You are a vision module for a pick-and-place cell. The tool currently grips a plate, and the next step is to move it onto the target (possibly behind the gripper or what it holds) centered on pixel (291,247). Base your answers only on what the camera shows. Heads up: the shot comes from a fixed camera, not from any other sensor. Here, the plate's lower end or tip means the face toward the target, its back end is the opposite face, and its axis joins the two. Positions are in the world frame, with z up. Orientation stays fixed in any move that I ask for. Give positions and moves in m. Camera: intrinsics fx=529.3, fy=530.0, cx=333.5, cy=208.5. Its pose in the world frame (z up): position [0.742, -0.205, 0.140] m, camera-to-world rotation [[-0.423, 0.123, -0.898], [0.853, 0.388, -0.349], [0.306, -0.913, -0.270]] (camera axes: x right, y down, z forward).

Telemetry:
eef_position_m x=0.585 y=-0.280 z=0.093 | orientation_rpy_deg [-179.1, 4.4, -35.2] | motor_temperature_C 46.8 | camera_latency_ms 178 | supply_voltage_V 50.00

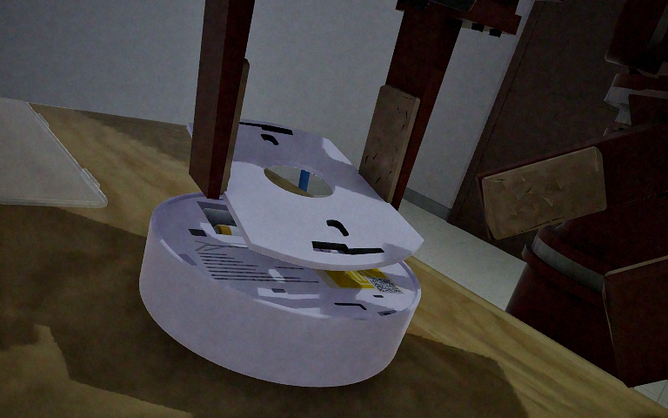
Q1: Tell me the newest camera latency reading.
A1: 178 ms
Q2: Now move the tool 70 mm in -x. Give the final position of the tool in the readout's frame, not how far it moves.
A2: x=0.515 y=-0.280 z=0.093
